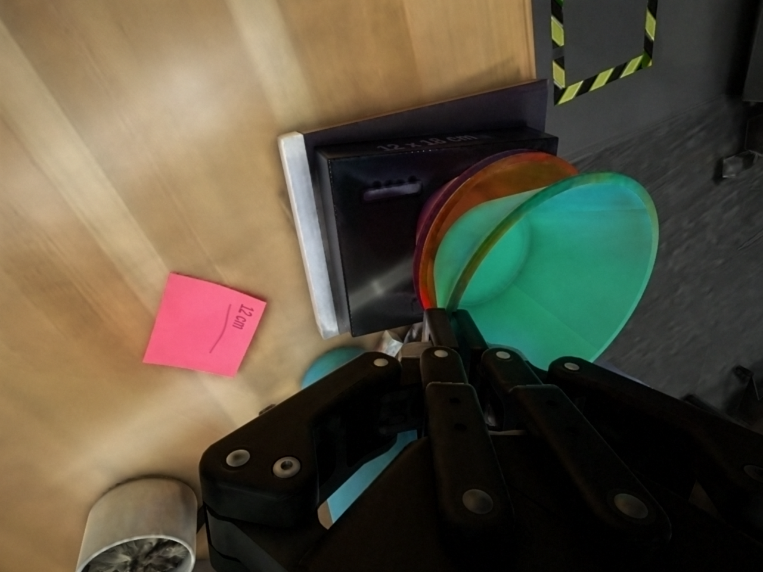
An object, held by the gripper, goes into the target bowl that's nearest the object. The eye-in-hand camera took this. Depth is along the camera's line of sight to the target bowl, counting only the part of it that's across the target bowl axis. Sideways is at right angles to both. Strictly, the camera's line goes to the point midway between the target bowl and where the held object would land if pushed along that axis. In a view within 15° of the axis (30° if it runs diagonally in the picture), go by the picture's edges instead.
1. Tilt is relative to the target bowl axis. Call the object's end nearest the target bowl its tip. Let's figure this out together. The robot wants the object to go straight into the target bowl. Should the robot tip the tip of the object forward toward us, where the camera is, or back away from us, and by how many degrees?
Back away from us, 4 degrees.

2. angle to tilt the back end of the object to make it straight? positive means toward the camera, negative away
+4°

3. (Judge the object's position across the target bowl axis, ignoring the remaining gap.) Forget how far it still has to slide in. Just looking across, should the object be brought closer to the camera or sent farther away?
farther away

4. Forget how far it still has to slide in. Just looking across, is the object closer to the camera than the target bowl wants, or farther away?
closer

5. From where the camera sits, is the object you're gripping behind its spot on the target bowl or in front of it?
In front
